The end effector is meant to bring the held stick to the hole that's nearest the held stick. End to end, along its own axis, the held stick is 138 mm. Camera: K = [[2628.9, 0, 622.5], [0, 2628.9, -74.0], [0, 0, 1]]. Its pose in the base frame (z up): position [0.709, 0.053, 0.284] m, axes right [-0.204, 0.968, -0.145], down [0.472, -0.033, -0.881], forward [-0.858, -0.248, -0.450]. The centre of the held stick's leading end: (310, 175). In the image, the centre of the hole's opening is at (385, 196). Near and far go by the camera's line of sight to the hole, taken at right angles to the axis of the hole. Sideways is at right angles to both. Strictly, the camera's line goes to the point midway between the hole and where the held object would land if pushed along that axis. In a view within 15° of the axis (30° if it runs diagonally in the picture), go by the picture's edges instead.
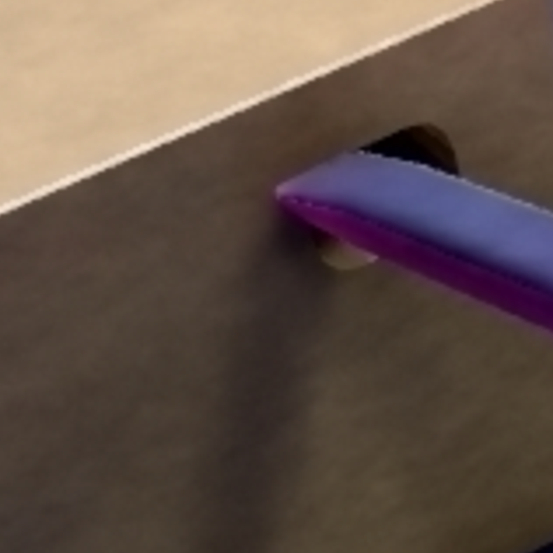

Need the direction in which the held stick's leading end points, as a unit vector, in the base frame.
[-0.62, -0.77, -0.16]

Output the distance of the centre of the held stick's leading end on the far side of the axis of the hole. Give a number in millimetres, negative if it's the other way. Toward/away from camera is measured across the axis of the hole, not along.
-7

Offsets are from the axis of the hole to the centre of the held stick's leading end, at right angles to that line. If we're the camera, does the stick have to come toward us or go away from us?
away from us

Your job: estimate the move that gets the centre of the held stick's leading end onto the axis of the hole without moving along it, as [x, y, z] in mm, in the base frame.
[-3.8, 3.7, -4.6]

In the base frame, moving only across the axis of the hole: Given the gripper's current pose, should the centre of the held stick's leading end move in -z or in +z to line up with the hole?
-z

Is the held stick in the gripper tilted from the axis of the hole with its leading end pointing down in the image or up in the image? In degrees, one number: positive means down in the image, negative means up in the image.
10

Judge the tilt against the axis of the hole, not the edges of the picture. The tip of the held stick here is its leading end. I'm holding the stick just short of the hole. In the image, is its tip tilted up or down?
Down

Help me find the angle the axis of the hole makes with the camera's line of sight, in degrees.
38

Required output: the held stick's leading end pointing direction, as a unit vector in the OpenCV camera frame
[-0.60, -0.12, 0.79]

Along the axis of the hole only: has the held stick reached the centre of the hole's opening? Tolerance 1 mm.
yes

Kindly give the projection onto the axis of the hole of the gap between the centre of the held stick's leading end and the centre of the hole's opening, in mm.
0

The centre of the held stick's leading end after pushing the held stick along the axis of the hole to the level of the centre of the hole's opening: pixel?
(307, 172)

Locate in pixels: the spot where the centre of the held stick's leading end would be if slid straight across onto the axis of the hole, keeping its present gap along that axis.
(388, 199)
